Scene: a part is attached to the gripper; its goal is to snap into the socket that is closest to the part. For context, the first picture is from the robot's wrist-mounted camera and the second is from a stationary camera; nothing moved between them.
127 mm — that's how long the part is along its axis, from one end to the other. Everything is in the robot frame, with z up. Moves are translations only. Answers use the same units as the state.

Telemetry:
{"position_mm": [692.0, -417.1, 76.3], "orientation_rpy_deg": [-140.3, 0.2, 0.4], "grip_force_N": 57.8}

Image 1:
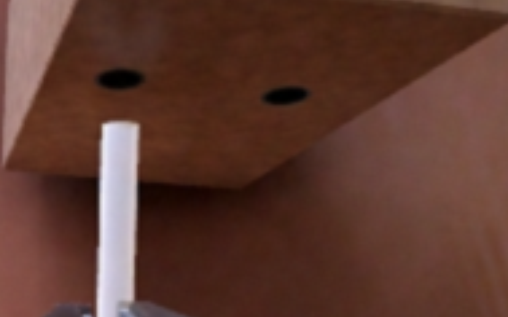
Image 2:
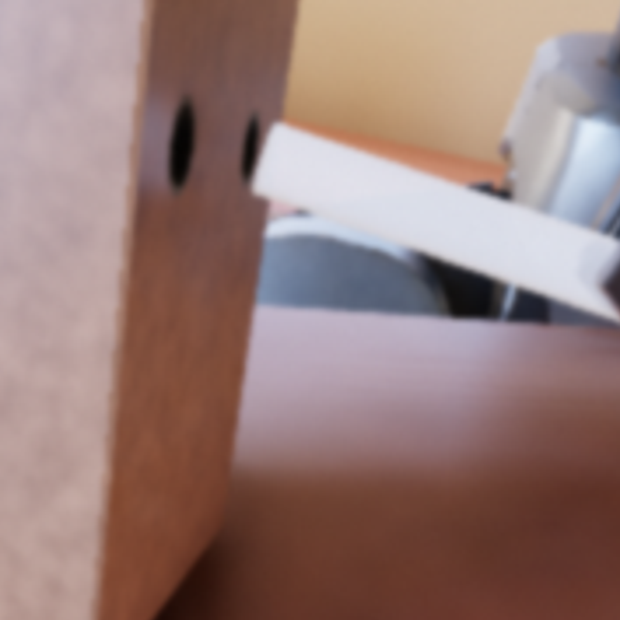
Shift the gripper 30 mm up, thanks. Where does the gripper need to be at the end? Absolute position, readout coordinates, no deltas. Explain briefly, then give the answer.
Now at [692.0, -417.1, 76.3]
Move by [0.0, 0.0, 30.0]
x: 692.0 + 0.0 = 692.0
y: -417.1 + 0.0 = -417.1
z: 76.3 + 30.0 = 106.3
=> [692.0, -417.1, 106.3]
